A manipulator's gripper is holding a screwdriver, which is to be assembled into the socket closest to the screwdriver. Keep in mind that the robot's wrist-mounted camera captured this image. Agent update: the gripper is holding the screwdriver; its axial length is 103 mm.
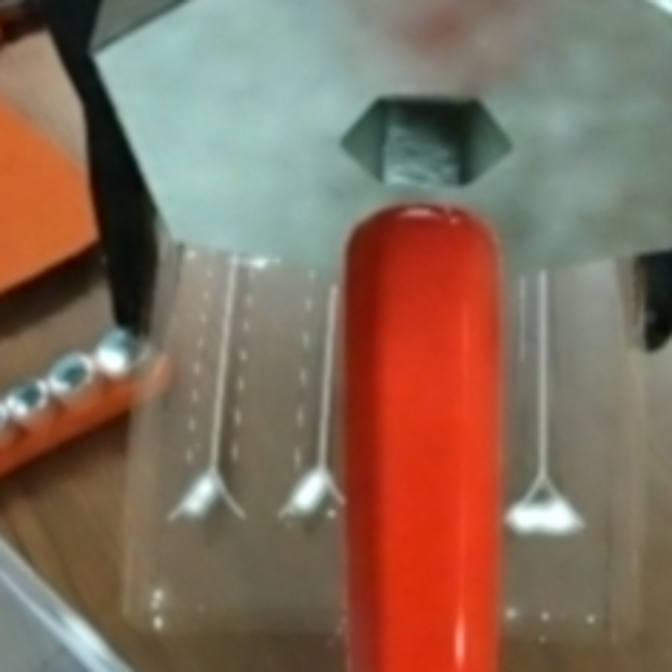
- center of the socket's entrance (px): (426, 143)
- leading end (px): (422, 215)
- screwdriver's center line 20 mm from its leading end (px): (421, 453)
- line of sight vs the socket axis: 50 degrees
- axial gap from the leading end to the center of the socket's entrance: 10.3 mm
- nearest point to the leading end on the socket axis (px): (424, 234)
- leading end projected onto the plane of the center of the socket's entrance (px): (425, 123)
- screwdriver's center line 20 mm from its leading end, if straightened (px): (417, 438)
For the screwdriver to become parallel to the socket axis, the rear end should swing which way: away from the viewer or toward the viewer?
toward
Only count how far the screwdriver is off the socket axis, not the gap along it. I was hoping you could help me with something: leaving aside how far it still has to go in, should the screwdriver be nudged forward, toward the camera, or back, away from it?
back
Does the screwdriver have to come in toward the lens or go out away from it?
out
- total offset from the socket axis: 2.8 mm
